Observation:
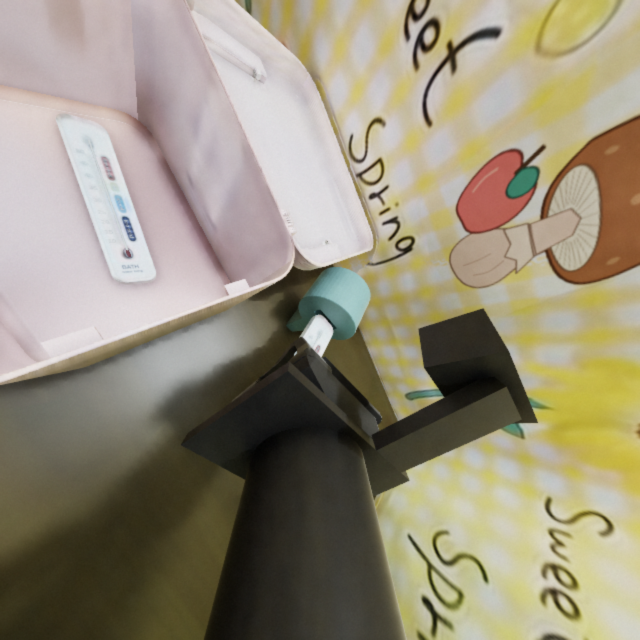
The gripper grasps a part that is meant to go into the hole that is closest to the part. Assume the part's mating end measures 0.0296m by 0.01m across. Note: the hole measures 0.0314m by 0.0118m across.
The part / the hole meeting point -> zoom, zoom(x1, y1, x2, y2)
zoom(280, 290, 380, 390)
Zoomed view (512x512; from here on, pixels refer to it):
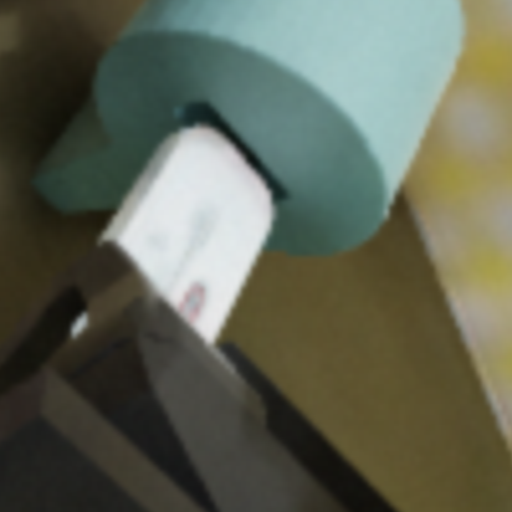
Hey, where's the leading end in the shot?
(229, 161)
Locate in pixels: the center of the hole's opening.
(233, 154)
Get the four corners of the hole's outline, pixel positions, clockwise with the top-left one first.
(170, 109), (205, 98), (294, 198), (257, 204)
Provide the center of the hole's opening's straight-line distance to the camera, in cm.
21.6 cm
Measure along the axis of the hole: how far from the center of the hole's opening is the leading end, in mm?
0.8 mm
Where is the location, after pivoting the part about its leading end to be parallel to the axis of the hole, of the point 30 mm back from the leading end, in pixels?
(165, 267)
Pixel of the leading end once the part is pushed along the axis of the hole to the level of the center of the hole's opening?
(230, 158)
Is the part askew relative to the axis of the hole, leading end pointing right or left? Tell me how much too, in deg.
Left, 1°
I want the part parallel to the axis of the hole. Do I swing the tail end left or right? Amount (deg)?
Left, 1°
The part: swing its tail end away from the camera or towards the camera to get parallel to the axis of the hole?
Away
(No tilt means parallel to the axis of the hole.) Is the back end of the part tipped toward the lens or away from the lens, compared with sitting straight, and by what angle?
Toward the lens, 5°
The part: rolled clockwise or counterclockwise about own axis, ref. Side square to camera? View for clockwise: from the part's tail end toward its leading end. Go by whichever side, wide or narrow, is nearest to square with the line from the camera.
Clockwise
